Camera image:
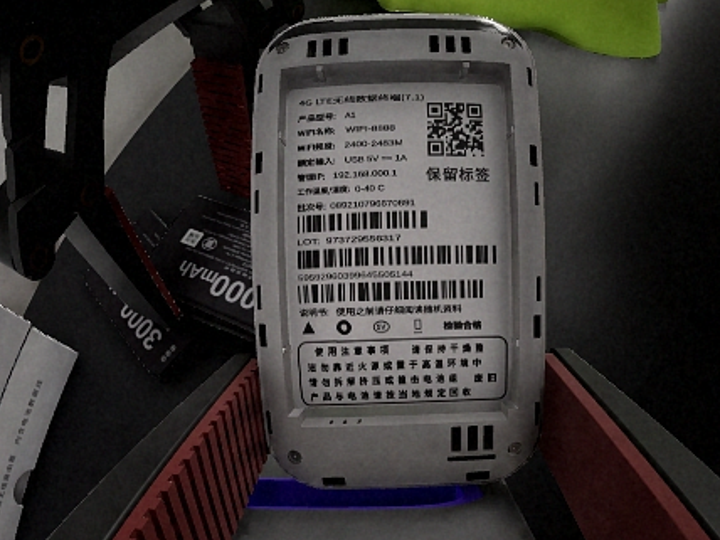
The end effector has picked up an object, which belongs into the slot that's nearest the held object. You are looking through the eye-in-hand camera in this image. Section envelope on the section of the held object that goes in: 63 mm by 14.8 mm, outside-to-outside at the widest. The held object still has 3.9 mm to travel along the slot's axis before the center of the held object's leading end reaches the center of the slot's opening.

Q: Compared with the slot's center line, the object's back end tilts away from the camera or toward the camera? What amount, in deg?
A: 0°
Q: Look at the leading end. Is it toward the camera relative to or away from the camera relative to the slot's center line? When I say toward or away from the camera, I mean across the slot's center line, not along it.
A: toward
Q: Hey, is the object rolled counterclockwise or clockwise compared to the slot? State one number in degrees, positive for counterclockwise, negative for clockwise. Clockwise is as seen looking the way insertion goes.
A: 0
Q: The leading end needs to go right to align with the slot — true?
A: no
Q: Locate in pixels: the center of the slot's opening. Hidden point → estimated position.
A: (331, 492)
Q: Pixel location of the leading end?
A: (406, 481)
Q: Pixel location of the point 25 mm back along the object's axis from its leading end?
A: (402, 377)
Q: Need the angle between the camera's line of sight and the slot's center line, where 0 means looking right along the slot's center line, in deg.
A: 65°
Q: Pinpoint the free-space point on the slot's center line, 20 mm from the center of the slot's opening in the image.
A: (325, 414)
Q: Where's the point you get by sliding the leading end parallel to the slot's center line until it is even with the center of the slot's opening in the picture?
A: (407, 495)
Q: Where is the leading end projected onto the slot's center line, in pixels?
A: (330, 478)
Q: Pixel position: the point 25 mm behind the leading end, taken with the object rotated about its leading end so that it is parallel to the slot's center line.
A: (403, 377)
